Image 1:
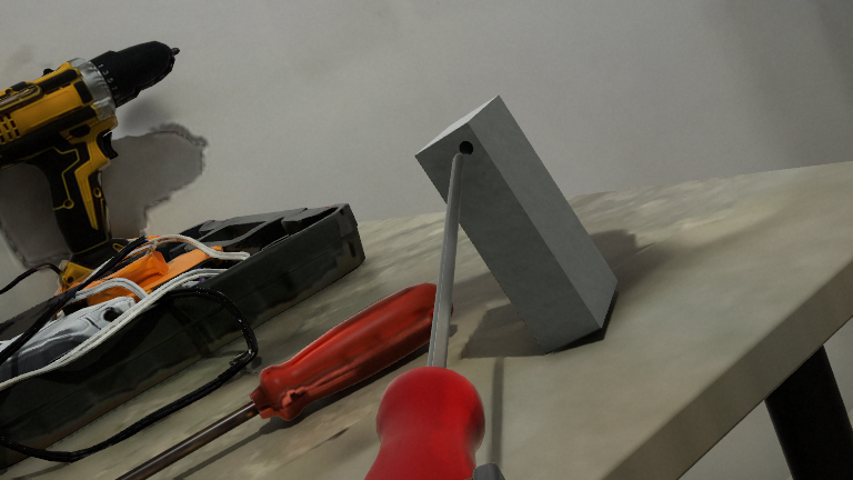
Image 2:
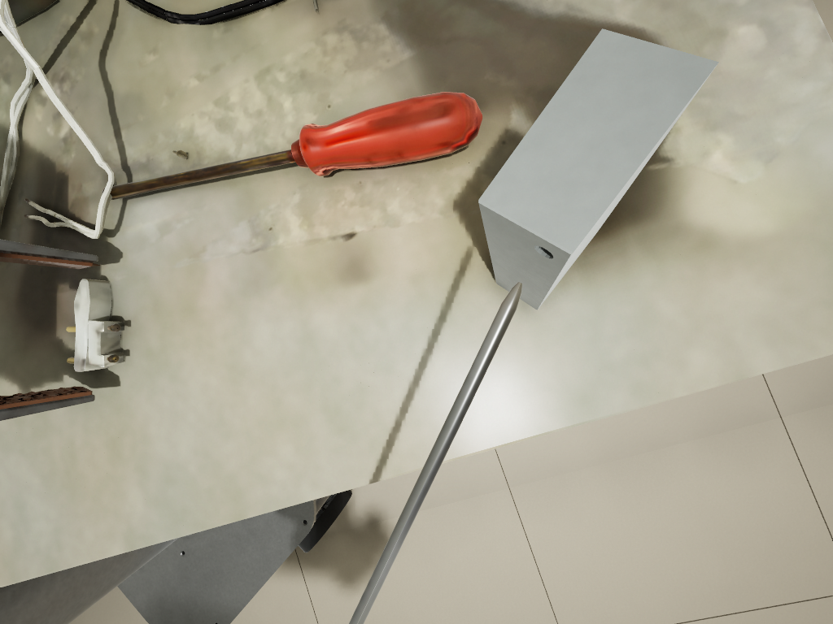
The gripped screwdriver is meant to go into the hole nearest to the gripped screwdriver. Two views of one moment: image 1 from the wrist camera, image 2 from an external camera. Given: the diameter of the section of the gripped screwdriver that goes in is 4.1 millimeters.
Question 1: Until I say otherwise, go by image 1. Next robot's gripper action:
Swing the gripped screwdriver's tail end 14.0° left, pivoting on its leading end. Then push it straight in.
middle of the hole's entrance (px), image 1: (466, 148)
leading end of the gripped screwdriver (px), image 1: (459, 154)
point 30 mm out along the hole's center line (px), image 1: (442, 170)
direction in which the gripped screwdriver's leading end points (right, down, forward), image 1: [0.06, -0.38, 0.92]
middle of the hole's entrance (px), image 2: (543, 252)
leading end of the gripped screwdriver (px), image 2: (520, 282)
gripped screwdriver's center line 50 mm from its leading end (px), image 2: (440, 447)
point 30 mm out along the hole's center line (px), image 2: (470, 348)
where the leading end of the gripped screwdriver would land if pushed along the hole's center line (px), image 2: (543, 252)
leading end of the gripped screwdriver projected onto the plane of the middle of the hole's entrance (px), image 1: (466, 148)
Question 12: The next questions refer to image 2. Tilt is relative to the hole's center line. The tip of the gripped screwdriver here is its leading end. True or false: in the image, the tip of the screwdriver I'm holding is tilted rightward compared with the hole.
False
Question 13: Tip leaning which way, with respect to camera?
Toward the camera.
